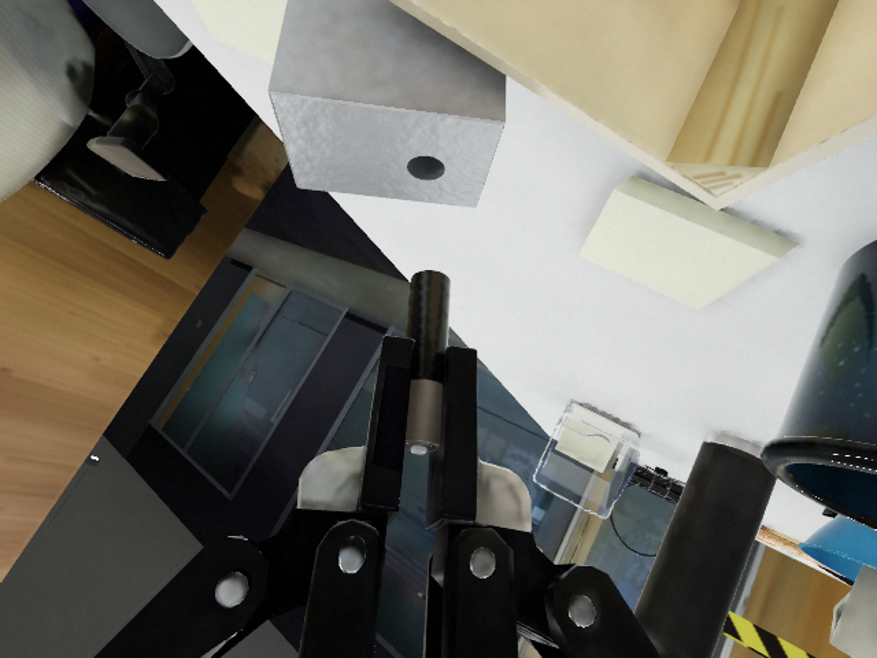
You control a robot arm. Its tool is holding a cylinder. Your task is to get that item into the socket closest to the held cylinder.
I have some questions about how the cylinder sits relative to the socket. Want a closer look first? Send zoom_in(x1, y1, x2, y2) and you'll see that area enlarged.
zoom_in(200, 10, 610, 420)
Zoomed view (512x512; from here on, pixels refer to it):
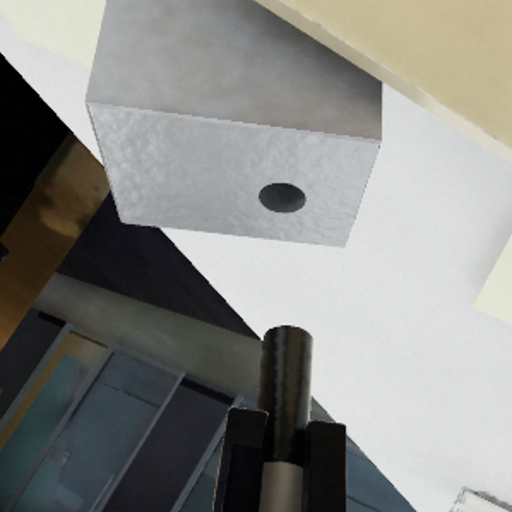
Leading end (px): [288, 338]
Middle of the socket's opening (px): [282, 198]
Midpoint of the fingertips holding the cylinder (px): [281, 436]
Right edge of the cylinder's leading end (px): [313, 340]
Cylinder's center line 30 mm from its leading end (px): [278, 474]
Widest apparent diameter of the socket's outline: 48 px
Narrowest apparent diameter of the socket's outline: 30 px
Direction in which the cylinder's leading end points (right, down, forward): [0.05, -0.89, 0.45]
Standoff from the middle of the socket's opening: 37 mm
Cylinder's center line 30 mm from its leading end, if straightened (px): [278, 480]
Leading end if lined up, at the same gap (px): [271, 344]
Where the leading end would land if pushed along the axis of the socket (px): [298, 189]
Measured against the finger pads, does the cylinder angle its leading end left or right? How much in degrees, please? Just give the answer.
Left, 1°
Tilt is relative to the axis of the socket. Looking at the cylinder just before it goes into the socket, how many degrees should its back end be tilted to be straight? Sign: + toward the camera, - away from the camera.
-8°
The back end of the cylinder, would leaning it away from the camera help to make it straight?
Yes
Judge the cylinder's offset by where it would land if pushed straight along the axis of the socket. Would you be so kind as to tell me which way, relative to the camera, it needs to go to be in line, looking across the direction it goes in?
Away from the camera
